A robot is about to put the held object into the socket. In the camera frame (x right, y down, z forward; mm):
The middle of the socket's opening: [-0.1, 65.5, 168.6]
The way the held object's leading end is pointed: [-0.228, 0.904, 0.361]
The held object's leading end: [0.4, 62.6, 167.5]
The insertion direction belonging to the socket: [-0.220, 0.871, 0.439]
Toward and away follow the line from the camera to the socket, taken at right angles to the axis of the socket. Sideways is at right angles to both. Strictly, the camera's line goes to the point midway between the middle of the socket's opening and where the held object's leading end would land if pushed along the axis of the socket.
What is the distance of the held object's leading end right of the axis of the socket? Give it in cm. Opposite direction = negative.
-0.02

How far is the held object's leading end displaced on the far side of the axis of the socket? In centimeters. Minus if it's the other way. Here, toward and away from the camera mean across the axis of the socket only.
0.02

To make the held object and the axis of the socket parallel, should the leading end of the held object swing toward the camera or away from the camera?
away
